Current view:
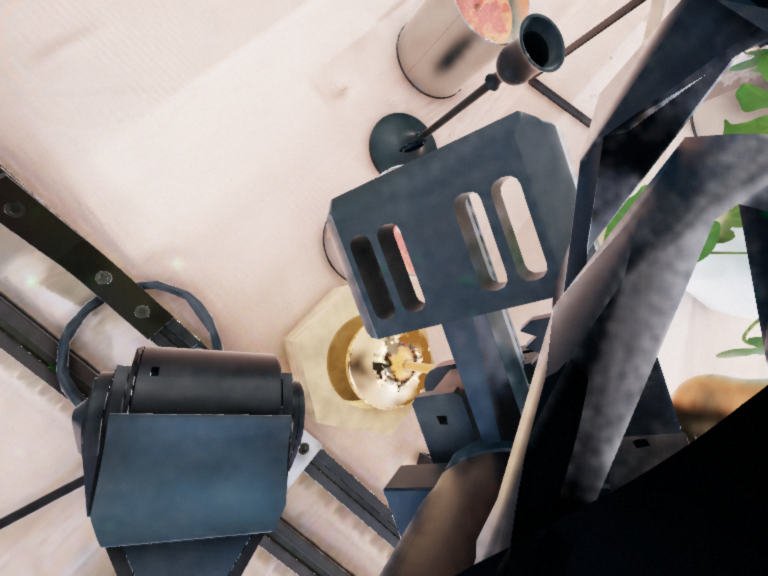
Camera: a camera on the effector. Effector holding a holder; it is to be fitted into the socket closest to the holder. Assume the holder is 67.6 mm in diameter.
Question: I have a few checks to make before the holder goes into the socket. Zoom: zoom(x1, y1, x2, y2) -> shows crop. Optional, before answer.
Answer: zoom(280, 280, 460, 460)
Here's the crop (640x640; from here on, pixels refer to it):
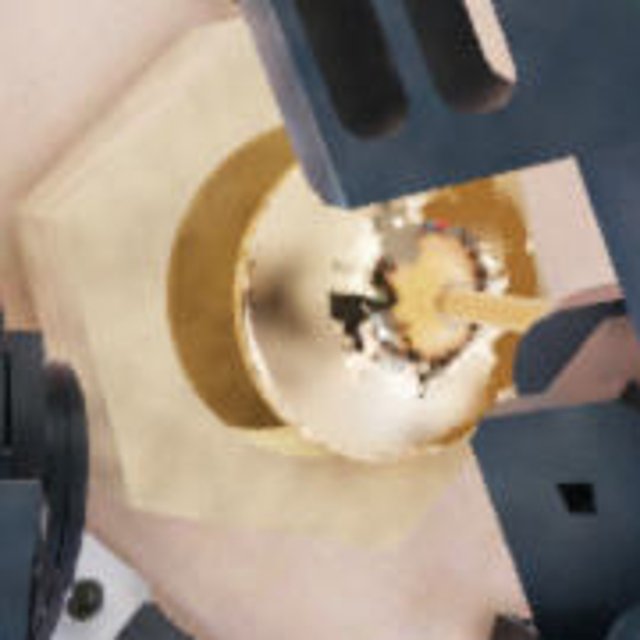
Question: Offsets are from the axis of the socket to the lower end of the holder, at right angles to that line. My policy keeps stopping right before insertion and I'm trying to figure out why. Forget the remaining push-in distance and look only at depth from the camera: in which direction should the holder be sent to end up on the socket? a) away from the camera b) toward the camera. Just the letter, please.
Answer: b
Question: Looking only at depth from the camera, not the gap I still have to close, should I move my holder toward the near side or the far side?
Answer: Toward the near side.
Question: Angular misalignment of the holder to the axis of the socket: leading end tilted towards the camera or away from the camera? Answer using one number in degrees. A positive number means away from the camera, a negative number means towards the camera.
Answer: 0.5
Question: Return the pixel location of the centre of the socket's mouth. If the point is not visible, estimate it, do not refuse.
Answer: (327, 285)
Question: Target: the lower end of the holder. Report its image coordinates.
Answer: (387, 292)
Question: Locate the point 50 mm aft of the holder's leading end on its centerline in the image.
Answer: (504, 312)
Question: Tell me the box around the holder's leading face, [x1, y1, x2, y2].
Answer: [233, 130, 528, 459]
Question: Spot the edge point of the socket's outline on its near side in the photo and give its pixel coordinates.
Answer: (170, 252)
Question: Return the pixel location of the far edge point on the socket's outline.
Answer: (472, 316)
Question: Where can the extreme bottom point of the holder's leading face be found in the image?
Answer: (354, 457)
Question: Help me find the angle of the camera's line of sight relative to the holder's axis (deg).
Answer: 25.1 degrees
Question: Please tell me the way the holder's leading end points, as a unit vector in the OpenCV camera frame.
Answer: [-0.41, 0.08, 0.91]
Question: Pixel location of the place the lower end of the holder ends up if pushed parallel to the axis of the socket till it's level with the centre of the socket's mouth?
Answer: (385, 292)
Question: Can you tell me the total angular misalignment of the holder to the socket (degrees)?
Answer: 1.0 degrees
